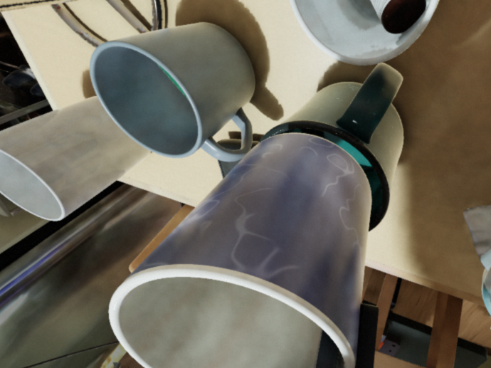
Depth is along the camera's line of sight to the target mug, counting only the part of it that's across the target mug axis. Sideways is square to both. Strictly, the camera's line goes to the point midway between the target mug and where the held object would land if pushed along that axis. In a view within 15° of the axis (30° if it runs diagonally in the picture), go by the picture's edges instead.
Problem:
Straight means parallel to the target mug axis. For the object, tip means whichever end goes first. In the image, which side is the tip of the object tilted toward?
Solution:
Left
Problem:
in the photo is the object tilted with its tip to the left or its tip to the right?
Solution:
left
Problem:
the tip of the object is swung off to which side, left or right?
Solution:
left
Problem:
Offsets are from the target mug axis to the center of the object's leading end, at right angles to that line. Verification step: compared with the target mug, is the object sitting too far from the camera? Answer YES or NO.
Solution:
NO
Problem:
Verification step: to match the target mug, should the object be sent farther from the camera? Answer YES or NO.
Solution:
YES
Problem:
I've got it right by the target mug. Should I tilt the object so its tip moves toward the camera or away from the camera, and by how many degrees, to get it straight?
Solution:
Tip toward the camera, 10°
